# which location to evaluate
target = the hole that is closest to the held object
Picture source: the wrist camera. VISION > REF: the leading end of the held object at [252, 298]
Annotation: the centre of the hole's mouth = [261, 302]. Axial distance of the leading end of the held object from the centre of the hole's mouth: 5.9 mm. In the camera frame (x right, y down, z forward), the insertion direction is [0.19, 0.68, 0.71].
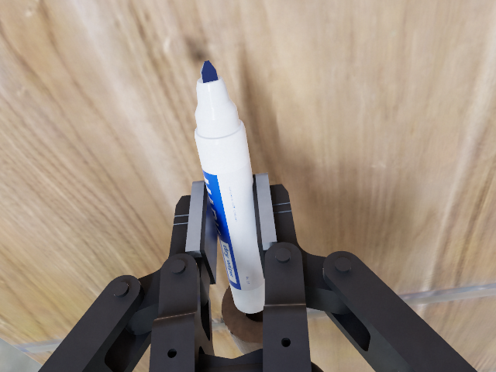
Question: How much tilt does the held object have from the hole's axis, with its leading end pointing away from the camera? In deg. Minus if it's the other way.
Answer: -10
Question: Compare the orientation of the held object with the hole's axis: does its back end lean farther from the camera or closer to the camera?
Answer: Farther
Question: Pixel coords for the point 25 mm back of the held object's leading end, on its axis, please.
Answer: [245, 262]
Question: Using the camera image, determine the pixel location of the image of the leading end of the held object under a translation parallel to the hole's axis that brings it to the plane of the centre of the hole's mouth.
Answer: [254, 304]
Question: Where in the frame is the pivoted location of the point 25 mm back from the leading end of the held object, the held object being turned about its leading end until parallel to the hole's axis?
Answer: [242, 272]
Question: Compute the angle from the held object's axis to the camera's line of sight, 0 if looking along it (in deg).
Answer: 40
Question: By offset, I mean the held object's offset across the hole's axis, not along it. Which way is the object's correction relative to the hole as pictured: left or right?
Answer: Right
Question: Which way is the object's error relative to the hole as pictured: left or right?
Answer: Left
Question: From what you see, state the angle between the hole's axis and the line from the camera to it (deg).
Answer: 29
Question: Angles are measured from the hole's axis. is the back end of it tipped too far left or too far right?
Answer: right
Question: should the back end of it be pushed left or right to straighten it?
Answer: left
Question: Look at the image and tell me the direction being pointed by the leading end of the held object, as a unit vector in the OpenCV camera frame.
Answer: [0.13, 0.81, 0.57]
